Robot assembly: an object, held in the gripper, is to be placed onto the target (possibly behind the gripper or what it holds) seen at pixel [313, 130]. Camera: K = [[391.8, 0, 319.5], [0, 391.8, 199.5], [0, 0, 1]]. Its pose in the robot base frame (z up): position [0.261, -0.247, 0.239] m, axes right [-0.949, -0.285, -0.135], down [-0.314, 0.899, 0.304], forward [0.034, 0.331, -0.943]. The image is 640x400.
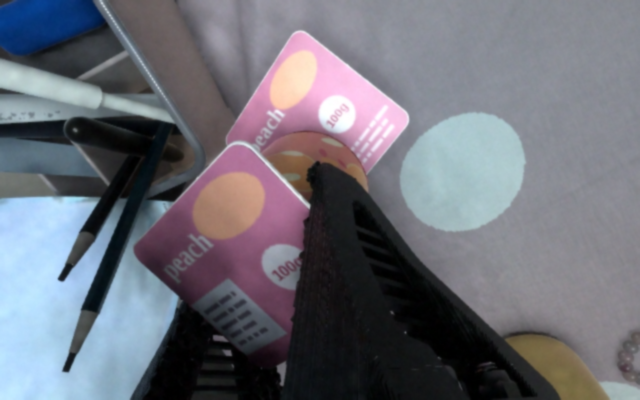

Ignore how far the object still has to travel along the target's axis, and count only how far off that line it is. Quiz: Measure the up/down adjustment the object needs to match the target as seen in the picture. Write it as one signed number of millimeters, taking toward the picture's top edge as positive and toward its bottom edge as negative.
+20.6 mm
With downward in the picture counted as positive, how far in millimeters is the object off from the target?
+20.6 mm
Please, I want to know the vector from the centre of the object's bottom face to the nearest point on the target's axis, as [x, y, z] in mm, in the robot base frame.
[7.8, -19.2, 0.0]
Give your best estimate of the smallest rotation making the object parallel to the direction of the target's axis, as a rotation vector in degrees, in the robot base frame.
[13, -5, 0]
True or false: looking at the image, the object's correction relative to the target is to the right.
False
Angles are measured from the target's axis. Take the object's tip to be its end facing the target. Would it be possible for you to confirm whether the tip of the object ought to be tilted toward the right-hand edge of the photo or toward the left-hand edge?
It ought to be tilted toward the left-hand edge.
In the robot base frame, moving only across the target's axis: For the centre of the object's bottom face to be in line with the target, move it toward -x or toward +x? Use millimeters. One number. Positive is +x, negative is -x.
7.8
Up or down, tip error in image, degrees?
Up 11.0°
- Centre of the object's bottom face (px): [313, 182]
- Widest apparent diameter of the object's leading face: 110 px
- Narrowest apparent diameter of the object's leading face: 94 px
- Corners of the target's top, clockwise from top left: [298, 23], [415, 118], [326, 223], [220, 142]
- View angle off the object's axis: 31.2°
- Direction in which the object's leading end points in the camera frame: [0.27, -0.47, 0.84]
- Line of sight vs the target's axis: 11.7°
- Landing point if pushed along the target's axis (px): [317, 175]
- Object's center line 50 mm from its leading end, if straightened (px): [290, 224]
